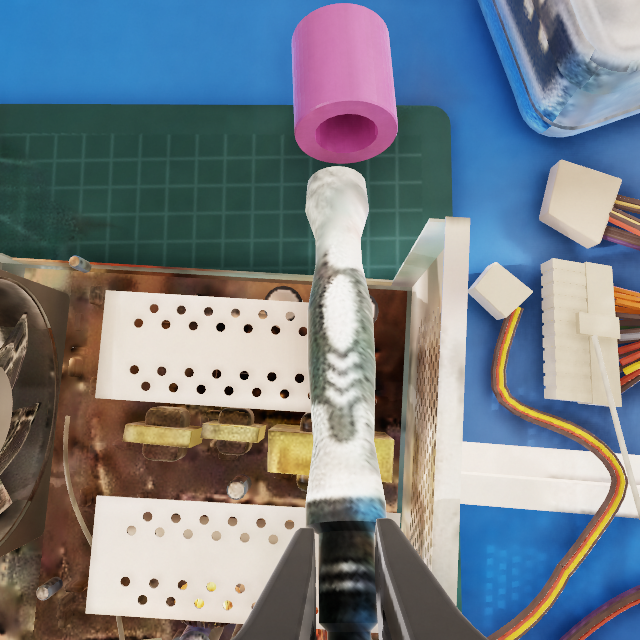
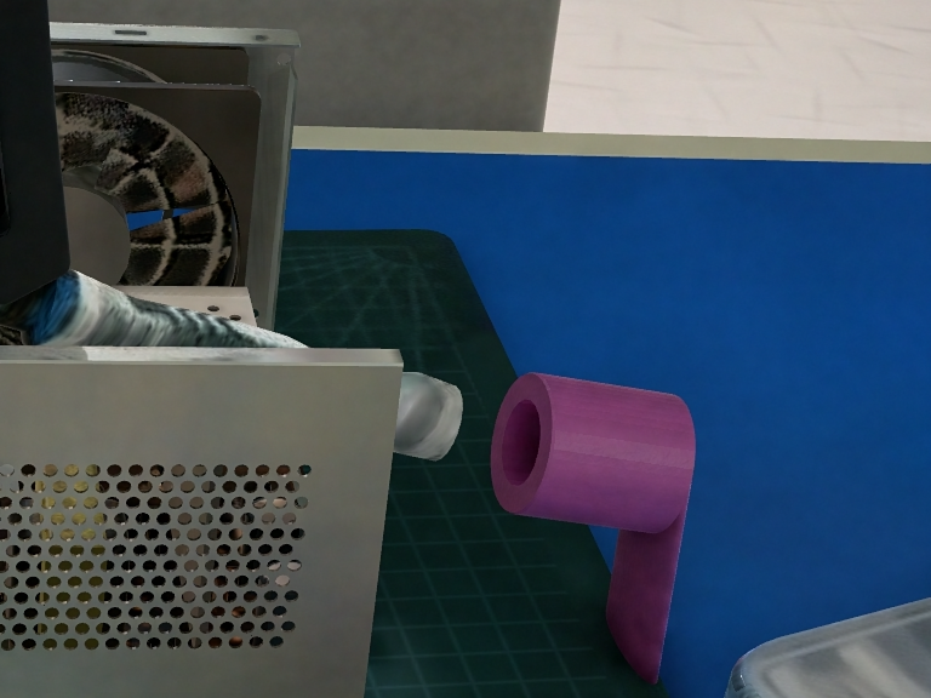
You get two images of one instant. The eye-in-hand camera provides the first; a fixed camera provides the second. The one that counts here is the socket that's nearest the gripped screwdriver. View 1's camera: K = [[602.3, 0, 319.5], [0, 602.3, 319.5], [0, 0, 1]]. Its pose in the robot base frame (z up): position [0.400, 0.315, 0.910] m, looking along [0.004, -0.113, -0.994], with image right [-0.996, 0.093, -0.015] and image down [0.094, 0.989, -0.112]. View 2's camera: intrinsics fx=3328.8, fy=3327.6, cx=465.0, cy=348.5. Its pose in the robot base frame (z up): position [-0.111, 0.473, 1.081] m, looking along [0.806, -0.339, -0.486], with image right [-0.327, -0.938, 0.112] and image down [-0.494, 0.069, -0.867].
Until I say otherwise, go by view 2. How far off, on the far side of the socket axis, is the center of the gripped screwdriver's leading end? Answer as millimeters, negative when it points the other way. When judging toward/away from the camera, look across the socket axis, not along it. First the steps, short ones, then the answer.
View 2: leading end at (446, 424), socket at (520, 442)
View 1: leading end at (336, 183), socket at (346, 134)
Let g be the gap along the axis, d the offset away from view 2's camera, and s the offset downward in view 2
s ≈ -1.4 mm
In view 2 it looks 14.6 mm out along the axis: 0.91 g + 0.42 d = 14.6
In view 1 it looks -3.4 mm across the axis (right is positive): -0.91 d + 0.42 s = -3.4
Solving: g = 14.6 mm, d = 3.1 mm
So: 3.1
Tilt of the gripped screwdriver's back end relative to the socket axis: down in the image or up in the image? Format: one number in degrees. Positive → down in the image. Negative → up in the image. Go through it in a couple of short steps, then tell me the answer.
Leading end at (446, 424)
50 mm back along its center line: (208, 355)
If it were straight, that would be at (199, 387)
The difference has a component of 33.0 px up in the image
At about 5.44 px/mm, that's 33.0 / 5.44 = 6.1 mm
Its back end leans asin(6.1 / 50) = 7° that way, so its leading end points down in the image
So: -7
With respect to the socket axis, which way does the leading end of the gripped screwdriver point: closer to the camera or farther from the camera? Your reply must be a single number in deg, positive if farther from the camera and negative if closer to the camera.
2
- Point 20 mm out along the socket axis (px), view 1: (350, 201)
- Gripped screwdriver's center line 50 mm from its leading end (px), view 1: (340, 364)
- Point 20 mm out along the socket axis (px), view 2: (425, 428)
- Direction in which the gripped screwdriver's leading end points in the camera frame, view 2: [0.87, 0.26, 0.42]
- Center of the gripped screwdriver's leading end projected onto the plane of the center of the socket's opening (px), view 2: (515, 434)
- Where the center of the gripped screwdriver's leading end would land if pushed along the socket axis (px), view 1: (333, 135)
